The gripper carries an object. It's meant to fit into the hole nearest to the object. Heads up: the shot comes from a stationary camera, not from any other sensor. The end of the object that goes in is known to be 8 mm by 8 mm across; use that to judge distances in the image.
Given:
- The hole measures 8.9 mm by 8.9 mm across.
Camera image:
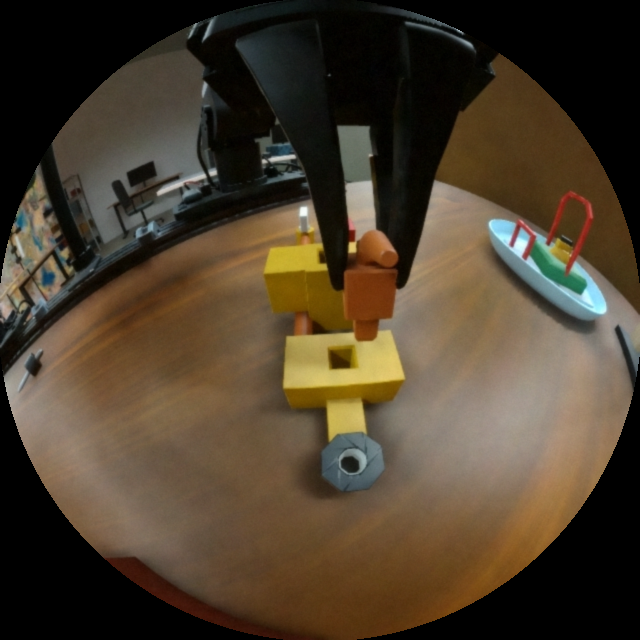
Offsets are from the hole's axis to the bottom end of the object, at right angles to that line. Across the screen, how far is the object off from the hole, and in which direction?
7 mm to the right
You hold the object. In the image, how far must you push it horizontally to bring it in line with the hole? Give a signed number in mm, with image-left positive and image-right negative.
+7 mm
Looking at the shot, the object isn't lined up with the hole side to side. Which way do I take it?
Left
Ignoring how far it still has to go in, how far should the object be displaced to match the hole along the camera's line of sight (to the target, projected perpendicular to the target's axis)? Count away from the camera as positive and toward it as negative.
-6 mm
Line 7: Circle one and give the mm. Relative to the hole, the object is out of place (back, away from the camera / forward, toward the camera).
Back, away from the camera, 6 mm
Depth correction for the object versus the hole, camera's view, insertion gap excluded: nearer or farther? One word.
nearer
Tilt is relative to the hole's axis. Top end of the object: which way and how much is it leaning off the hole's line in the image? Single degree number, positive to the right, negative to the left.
-4.0°
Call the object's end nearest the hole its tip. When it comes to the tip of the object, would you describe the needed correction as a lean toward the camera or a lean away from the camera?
Away
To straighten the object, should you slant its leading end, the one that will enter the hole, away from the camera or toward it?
away
